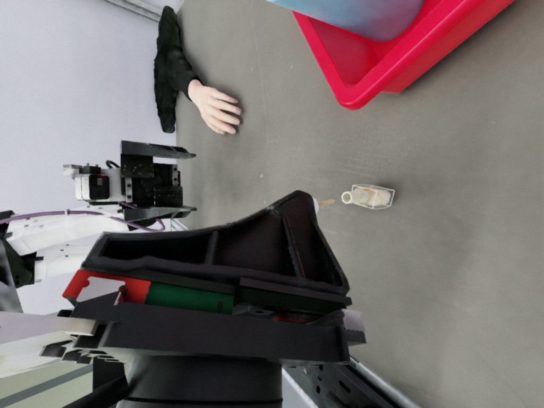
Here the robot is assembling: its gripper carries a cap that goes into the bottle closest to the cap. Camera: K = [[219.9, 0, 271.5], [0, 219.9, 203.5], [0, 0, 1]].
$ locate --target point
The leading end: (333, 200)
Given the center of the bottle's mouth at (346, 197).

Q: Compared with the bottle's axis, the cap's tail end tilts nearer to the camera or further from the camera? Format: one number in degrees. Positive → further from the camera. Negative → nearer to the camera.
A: 3
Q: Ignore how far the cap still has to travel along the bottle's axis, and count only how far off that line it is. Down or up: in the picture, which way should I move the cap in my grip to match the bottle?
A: up
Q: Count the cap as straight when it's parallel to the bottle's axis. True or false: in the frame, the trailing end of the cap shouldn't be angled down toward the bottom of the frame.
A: True
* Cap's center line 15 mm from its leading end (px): (321, 203)
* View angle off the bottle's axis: 33 degrees
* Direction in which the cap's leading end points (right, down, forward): [0.80, -0.16, 0.58]
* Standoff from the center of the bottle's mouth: 18.4 mm
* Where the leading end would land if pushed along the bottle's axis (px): (346, 199)
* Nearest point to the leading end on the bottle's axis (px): (334, 198)
